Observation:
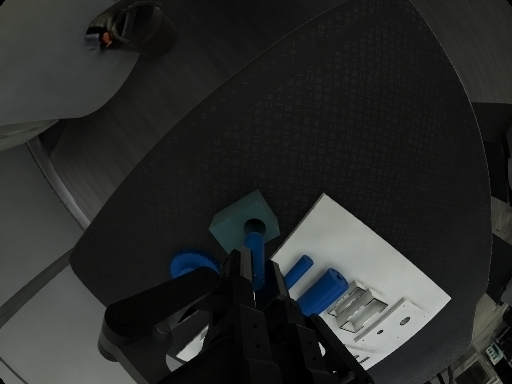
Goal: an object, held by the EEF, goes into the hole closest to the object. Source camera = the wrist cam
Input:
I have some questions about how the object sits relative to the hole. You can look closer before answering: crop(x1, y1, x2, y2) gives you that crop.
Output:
crop(210, 190, 310, 290)
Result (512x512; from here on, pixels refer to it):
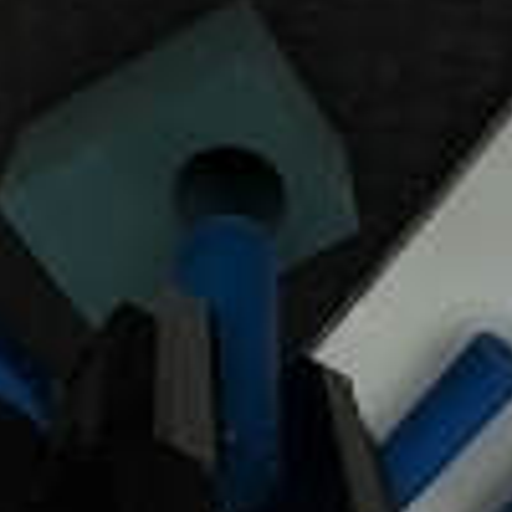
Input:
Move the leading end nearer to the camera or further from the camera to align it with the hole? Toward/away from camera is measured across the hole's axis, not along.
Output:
nearer
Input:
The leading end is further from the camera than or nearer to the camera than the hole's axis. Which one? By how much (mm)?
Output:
4 mm further
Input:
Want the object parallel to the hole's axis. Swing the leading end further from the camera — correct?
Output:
yes
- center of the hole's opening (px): (228, 198)
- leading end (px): (226, 253)
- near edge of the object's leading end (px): (227, 212)
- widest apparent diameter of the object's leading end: 100 px
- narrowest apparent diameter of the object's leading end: 80 px
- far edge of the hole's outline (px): (226, 249)
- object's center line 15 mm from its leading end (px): (223, 312)
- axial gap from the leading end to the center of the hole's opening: 12 mm
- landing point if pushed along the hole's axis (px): (227, 219)
